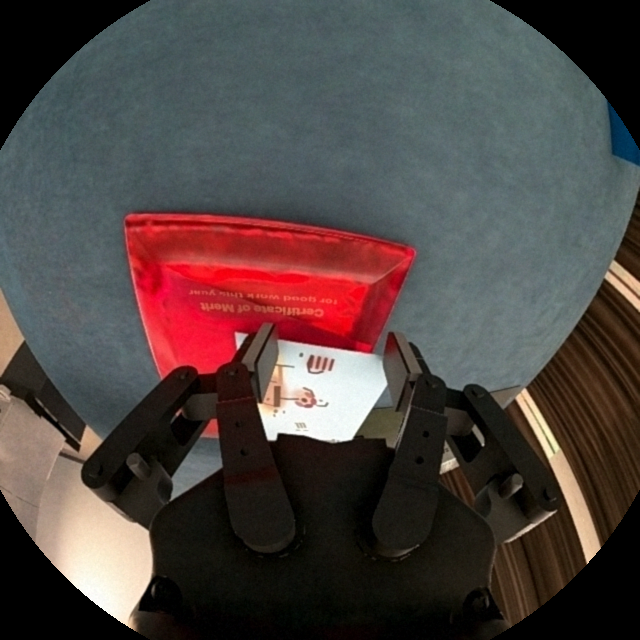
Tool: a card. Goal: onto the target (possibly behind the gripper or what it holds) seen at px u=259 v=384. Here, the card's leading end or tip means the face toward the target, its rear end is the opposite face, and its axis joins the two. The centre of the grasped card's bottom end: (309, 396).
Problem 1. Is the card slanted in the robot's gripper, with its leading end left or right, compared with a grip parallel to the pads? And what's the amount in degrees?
Can't tell exactly from this view: somewhere between 11 degrees left and 26 degrees right. I'd look again from closer, or from another side.

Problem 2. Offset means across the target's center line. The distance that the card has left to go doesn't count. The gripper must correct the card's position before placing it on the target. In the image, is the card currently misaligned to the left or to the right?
To the right

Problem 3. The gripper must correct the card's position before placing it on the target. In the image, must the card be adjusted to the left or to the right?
To the left

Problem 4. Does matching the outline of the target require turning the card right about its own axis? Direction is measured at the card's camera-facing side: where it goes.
Yes

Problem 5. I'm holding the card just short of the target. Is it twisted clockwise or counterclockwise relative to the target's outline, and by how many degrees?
Counterclockwise, 4 degrees.

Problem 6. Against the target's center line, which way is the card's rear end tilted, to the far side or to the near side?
Far side

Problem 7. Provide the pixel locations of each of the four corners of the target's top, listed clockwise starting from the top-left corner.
(148, 253), (388, 276), (316, 437), (197, 434)

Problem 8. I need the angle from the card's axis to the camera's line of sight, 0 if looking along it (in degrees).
59 degrees

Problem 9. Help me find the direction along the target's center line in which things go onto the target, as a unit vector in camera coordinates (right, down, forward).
[-0.15, -0.63, 0.76]

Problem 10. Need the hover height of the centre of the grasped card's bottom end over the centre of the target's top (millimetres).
14.6 mm

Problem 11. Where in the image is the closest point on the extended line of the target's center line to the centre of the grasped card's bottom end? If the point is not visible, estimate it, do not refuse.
(259, 400)

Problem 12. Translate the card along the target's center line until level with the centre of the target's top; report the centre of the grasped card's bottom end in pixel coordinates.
(306, 379)
